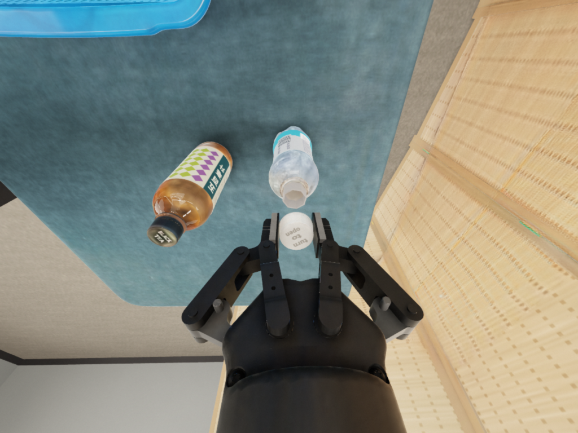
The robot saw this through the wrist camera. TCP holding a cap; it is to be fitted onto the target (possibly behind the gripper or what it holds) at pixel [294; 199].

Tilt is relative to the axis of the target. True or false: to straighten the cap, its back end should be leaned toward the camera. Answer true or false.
false

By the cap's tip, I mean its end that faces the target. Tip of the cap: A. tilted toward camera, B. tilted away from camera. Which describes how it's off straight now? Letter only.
B

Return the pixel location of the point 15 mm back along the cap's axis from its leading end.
(296, 235)

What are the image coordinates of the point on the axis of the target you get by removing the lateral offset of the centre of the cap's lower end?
(295, 222)

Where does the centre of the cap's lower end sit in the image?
(295, 226)

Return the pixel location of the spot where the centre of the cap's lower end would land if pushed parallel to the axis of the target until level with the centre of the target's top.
(294, 203)

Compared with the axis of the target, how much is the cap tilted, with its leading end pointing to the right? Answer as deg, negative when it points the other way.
-1

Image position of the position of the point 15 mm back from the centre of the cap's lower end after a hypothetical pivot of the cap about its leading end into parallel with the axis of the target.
(296, 238)

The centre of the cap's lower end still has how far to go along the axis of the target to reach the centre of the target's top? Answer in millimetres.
36.4 mm

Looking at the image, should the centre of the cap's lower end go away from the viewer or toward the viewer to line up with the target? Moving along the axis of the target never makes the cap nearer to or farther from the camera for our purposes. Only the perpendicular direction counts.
Toward

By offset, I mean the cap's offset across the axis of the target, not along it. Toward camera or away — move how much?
5.6 mm toward the camera.

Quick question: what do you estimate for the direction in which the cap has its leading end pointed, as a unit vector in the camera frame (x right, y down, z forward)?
[-0.02, -0.49, 0.87]
